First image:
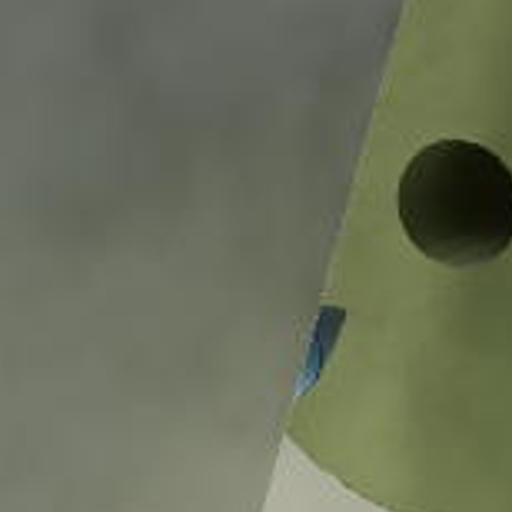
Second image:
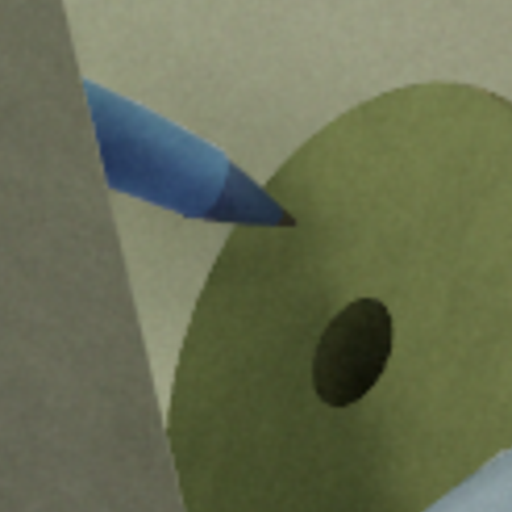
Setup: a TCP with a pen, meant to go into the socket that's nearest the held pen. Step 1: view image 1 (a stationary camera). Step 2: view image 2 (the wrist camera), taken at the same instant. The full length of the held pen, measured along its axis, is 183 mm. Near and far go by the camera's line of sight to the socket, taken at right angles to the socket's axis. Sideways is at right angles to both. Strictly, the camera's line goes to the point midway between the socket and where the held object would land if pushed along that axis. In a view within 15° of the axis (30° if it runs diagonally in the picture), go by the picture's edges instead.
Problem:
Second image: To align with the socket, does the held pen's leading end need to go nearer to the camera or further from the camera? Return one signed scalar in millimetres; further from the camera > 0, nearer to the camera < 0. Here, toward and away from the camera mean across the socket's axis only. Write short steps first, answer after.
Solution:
The second image: leading end at (295, 224), socket at (352, 352)
The first image: leading end at (343, 311), socket at (457, 203)
Let g be the gap along the axis, d the offset away from the second image's camera, and s the offset downward in the second image
s ≈ -7.2 mm
In the second image it looks 8.2 mm out along the axis: 0.79 g + 0.62 d + 0.01 s = 8.2
In the first image it looks 5.0 mm across the axis (down is positive): 1.0 d - 0.05 s = 5.0
Solving: g = 6.8 mm, d = 4.6 mm
Answer: -4.6

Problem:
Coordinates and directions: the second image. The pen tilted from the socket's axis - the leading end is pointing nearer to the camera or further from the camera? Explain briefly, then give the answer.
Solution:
Leading end at (295, 224)
10 mm back along its center line: (193, 178)
If it were straight, that would be at (199, 178)
The difference has a component of 5.7 px further from the camera
At about 7.27 px/mm, that's 5.7 / 7.27 = 0.8 mm
Its rear end leans asin(0.8 / 10) = 5° that way, so its leading end points nearer to the camera
Answer: Nearer
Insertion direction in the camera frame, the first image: [0.49, 0.01, 0.87]
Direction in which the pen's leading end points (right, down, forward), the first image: [0.44, -0.05, 0.89]
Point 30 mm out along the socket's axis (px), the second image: (53, 218)
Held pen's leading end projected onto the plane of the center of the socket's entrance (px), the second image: (357, 254)
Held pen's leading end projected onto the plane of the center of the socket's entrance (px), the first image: (388, 294)

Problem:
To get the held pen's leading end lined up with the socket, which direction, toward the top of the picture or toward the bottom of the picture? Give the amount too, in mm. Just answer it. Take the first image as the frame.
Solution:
Up, 4.5 mm

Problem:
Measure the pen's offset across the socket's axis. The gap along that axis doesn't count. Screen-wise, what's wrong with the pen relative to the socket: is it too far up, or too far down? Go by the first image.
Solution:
It's too far down on the screen.

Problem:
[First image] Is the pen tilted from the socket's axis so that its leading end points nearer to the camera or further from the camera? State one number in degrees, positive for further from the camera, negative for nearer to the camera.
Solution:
1
